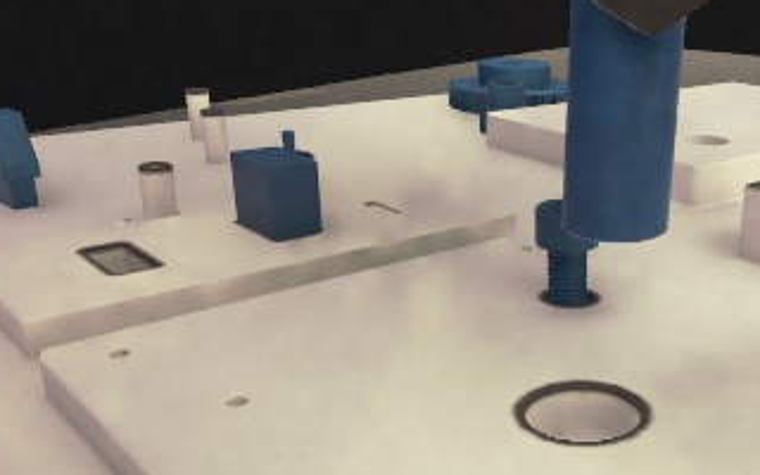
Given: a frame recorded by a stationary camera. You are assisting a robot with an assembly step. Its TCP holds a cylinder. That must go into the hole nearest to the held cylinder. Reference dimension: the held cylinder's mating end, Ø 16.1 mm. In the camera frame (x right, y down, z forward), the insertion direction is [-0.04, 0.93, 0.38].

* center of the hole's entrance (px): (583, 411)
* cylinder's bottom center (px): (614, 230)
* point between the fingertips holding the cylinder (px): (614, 17)
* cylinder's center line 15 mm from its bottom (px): (621, 130)
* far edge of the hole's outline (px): (584, 385)
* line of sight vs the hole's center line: 62 degrees
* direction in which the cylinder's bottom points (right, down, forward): [-0.06, 0.93, 0.37]
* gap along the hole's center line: 28.2 mm
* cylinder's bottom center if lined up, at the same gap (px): (587, 238)
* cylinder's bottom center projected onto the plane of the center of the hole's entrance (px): (608, 399)
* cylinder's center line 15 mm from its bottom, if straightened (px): (618, 130)
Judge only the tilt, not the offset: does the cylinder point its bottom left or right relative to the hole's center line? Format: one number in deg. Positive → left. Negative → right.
+1
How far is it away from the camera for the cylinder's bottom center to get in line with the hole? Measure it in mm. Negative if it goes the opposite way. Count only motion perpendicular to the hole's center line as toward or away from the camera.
-4.3
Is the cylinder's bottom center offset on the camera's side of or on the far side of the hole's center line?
far side
